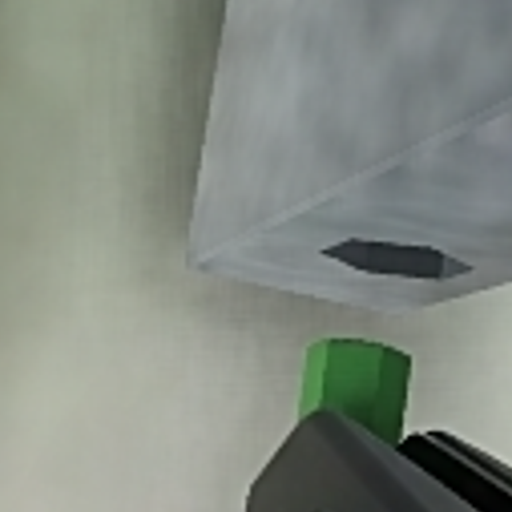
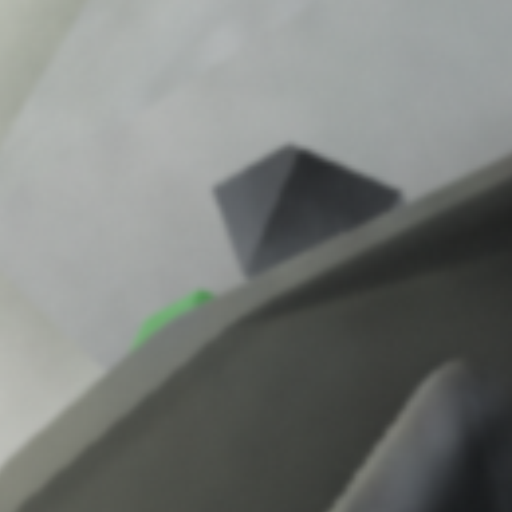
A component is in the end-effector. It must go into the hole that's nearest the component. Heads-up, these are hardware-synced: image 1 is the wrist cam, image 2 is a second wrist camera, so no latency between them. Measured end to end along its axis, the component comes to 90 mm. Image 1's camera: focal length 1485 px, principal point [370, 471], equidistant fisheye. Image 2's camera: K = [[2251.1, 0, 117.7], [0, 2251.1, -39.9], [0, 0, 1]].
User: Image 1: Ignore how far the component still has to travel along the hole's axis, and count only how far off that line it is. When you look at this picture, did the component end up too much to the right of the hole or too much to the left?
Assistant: left
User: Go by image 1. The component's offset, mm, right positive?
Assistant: -1.9 mm
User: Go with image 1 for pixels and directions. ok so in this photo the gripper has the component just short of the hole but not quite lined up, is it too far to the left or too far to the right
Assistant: too far to the left
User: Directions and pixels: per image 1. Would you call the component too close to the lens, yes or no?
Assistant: No
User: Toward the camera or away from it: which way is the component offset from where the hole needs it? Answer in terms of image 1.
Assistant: Away
